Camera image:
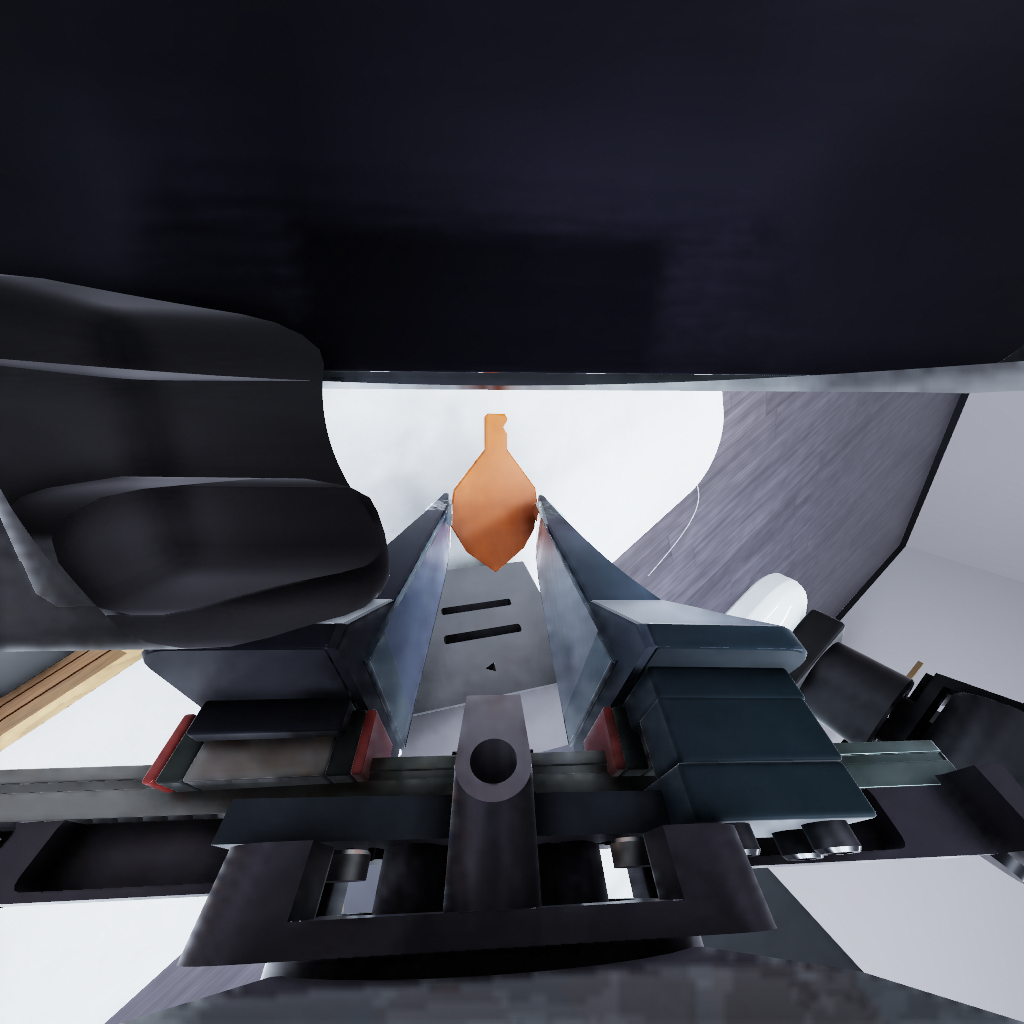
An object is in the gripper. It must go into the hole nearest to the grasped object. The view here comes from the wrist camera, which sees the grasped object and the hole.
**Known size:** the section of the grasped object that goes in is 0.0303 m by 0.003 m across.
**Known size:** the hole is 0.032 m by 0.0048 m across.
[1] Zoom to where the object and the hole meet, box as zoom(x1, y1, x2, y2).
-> zoom(360, 340, 720, 700)
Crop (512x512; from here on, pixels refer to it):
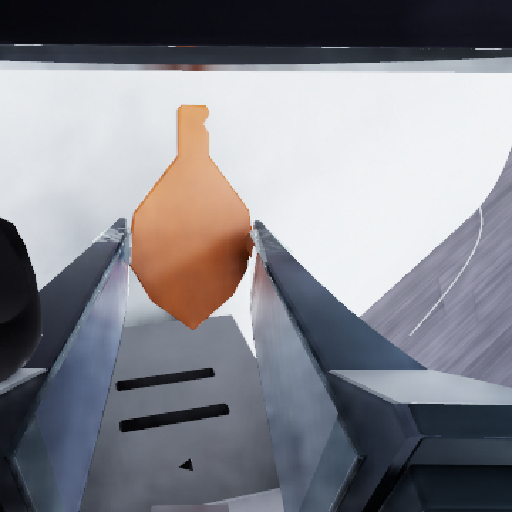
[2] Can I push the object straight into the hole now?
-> Not yet. Tilt the object's back end 12 degrees toward the viewer, pivoting on its leading end. Move the object 5 mm to the left and 2 mm toward the viewer. Then push it straight in.
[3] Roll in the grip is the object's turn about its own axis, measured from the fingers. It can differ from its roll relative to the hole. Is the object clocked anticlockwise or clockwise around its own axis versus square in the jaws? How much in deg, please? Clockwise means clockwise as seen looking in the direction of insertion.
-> Anticlockwise, 12 degrees
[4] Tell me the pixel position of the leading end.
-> (192, 328)
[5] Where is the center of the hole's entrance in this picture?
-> (175, 417)
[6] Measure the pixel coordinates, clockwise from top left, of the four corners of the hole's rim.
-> (119, 420), (226, 402), (231, 414), (120, 433)
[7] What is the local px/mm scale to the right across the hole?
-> 3.5
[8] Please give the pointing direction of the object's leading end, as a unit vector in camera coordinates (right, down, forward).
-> [-0.01, 0.98, 0.19]
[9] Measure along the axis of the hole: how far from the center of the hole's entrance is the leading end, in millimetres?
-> 30 mm
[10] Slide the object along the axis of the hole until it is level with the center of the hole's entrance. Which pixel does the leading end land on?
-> (191, 413)
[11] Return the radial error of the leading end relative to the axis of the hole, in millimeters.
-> 5 mm
